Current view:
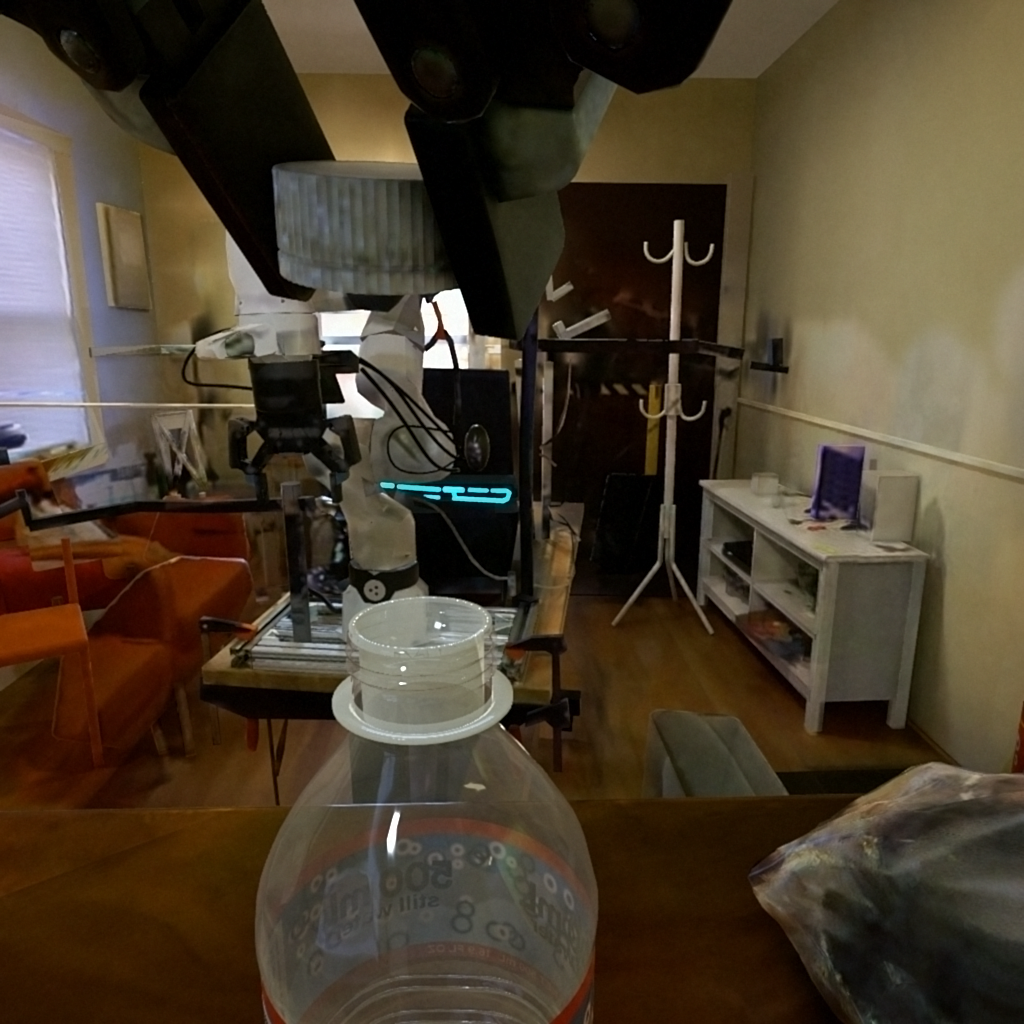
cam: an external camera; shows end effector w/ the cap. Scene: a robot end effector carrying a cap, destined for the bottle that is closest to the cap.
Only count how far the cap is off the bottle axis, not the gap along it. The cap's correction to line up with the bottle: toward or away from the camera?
Away

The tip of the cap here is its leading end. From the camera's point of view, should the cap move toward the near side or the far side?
Toward the far side.

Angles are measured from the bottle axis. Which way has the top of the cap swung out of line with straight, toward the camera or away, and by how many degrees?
Toward the camera, 15°

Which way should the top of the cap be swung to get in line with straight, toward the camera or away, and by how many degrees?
Away from the camera, 15°

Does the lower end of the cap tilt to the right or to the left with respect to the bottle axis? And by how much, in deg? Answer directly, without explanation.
0°

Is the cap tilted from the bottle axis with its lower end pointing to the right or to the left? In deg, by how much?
0°
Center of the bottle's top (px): (421, 620)
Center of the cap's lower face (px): (383, 273)
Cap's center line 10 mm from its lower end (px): (381, 202)
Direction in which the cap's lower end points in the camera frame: [-0.05, 0.88, 0.48]
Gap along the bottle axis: 57.8 mm
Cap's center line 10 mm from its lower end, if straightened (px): (381, 203)
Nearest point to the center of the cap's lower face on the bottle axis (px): (411, 275)
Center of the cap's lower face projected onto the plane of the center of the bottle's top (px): (396, 629)
